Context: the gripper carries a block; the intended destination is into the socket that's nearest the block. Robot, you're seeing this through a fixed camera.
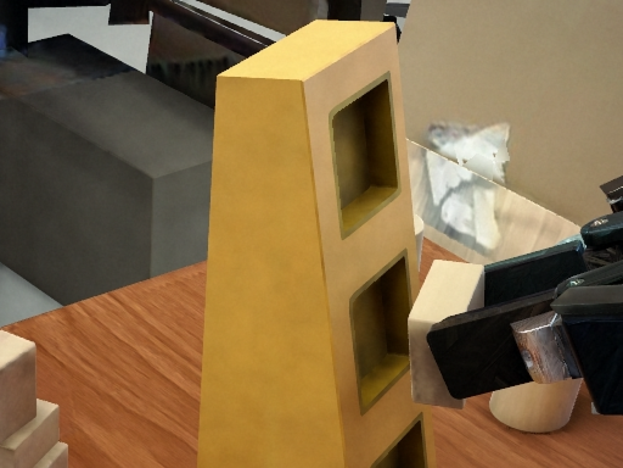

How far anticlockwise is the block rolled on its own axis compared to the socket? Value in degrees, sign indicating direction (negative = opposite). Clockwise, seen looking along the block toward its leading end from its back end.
+9.3

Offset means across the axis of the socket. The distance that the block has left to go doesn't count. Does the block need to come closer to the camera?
No.

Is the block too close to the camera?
Yes.

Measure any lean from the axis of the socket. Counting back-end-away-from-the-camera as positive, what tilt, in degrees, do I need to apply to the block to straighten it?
-11.5 degrees

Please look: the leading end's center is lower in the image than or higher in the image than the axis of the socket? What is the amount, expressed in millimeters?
1.5 mm higher

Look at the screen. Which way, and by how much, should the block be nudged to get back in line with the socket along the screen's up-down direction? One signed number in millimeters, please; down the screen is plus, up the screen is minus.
+1.5 mm

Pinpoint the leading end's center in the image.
(422, 330)

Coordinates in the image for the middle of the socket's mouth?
(384, 331)

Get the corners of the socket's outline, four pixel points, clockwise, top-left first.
(351, 301), (404, 255), (414, 358), (363, 409)

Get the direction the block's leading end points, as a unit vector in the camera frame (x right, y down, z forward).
[-0.95, -0.10, 0.30]

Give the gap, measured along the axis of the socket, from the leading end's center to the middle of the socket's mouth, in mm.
13.2

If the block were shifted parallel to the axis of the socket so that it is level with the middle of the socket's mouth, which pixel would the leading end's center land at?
(380, 325)
